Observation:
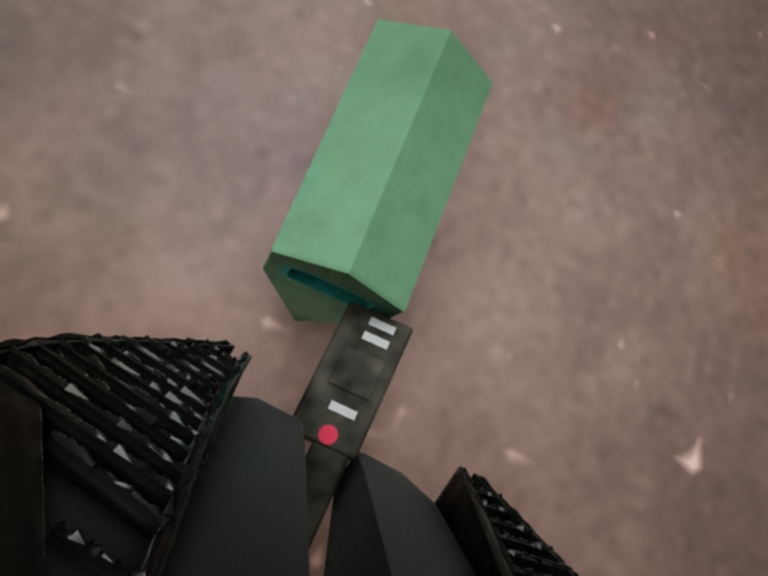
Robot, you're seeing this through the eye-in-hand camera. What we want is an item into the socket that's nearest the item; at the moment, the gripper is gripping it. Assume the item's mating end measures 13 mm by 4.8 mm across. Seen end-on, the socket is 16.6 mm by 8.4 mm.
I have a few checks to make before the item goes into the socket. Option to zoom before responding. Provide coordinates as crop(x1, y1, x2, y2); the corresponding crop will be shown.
crop(270, 110, 640, 480)
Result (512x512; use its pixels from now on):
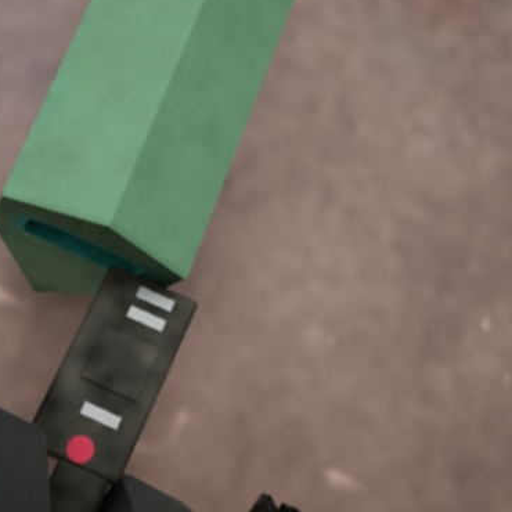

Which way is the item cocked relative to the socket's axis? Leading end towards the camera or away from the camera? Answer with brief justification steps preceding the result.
If it were straight, the item would be seen about 76° from end-on
It's seen about 70° from end-on
Its back end leans 76 - 70 = 6° towards the camera, so its leading end points away from the camera
Answer: Away

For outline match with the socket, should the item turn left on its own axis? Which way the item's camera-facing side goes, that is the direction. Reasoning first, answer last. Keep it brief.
Across its leading end, its midline runs from (110,267) to (197,306)
Matched to the socket, that would run from (112,263) to (194,309)
So it's rolled about 14° left
Answer: No

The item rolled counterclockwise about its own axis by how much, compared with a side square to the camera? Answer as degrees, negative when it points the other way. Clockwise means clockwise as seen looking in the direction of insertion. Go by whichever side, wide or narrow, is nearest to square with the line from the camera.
3

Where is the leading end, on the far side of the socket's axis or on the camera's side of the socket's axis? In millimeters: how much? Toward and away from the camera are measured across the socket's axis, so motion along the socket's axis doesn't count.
Far side, 1.9 mm

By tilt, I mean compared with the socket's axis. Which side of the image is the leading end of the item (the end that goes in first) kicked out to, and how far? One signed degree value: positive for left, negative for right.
-4°

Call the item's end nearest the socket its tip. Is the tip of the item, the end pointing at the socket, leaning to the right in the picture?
Yes

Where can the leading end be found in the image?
(153,286)

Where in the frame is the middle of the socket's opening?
(83,248)

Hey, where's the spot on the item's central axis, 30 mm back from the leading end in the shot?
(55,495)

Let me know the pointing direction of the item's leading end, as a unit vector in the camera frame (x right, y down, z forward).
[0.40, -0.83, 0.38]

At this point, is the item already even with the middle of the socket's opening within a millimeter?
Yes

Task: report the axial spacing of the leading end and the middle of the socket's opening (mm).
0.7 mm

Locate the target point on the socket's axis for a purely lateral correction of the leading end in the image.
(81,253)

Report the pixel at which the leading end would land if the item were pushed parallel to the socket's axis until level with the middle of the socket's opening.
(155,282)

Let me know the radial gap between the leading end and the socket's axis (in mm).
10.8 mm
